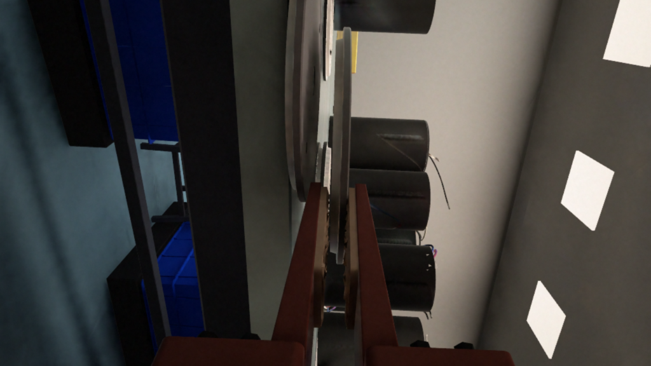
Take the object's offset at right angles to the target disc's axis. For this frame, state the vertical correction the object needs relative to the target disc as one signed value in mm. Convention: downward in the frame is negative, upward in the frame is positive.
+26.2 mm
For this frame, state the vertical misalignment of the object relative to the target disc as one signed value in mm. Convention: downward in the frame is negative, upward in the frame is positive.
-26.2 mm
